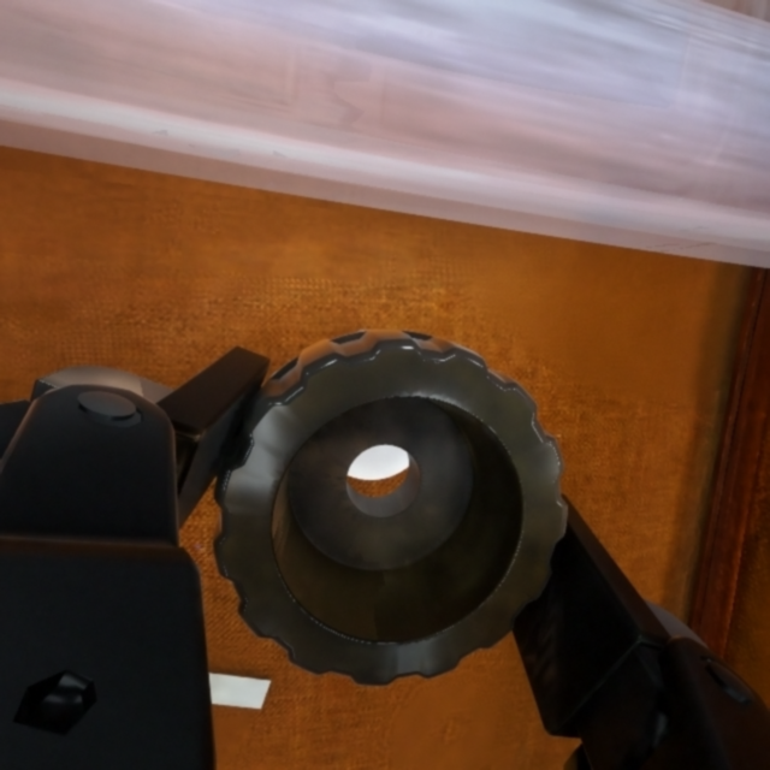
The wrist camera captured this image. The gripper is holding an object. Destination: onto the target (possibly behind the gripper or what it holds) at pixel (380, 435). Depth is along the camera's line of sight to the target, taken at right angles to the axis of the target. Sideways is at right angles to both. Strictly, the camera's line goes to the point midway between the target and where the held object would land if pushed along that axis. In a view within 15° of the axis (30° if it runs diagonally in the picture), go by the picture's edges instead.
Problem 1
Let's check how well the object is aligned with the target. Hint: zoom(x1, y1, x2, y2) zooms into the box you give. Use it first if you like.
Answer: zoom(140, 280, 590, 730)
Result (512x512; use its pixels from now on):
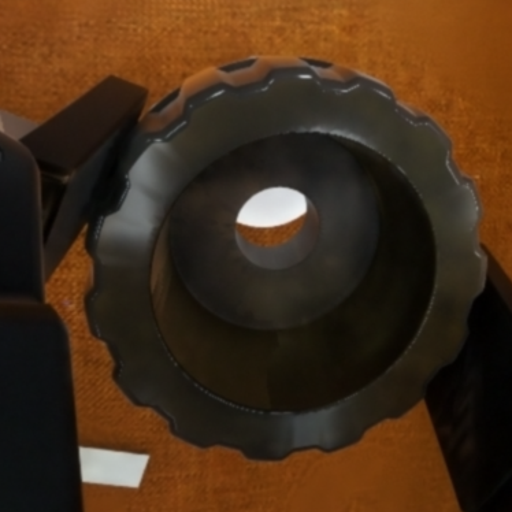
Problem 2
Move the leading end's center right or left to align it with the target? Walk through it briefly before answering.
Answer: Leading end at (268, 208), target at (274, 176)
Gap along the axis ≈ 18.6 mm
Pushed straight on, it lands at (257, 183)
Its miss has a component of 18.1 px left
Scale that way ≈ 4.2 px/mm
Offset = 18.1 / 4.2 = 4.3 mm
Answer: Right
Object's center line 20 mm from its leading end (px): (285, 246)
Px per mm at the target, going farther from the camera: 4.0
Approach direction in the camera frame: [-0.17, -0.14, 0.98]
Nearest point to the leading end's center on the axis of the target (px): (288, 199)
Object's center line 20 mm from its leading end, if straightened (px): (286, 248)
